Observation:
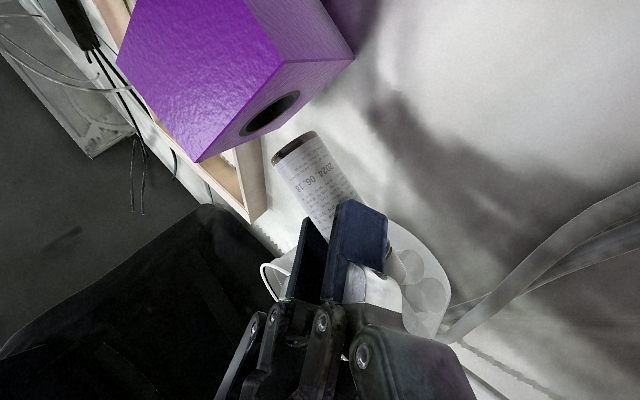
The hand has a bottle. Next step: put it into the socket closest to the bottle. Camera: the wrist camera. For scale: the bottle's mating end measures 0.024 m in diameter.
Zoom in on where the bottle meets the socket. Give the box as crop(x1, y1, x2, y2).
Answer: crop(190, 50, 360, 220)
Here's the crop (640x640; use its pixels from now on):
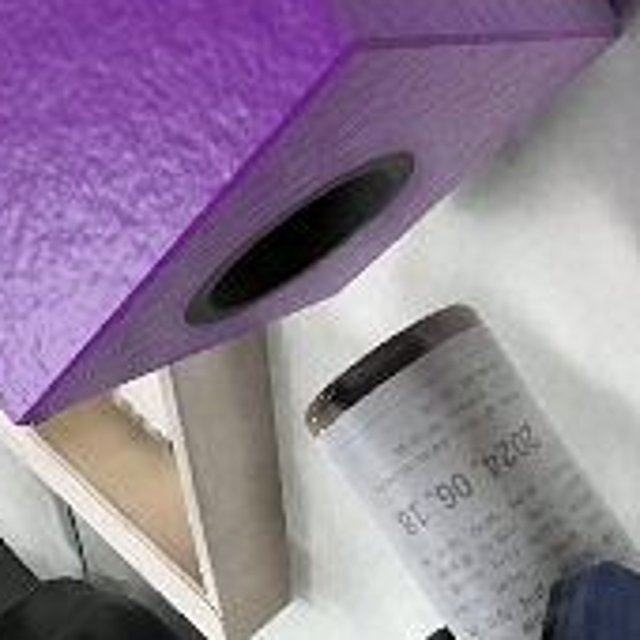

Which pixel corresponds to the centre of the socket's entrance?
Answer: (302, 243)

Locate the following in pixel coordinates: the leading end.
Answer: (382, 357)

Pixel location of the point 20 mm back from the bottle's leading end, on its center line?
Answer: (481, 500)

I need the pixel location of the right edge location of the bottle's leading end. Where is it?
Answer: (466, 298)

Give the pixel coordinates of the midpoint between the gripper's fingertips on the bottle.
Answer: (571, 626)

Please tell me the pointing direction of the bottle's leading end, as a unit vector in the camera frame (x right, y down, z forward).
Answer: [-0.57, -0.82, -0.10]

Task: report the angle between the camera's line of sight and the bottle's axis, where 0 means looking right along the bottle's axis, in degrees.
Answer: 83

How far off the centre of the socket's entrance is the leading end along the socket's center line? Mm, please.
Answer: 14.9 mm

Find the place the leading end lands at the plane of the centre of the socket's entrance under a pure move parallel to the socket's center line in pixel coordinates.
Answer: (304, 247)

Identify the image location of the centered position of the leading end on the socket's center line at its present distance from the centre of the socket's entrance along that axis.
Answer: (381, 355)
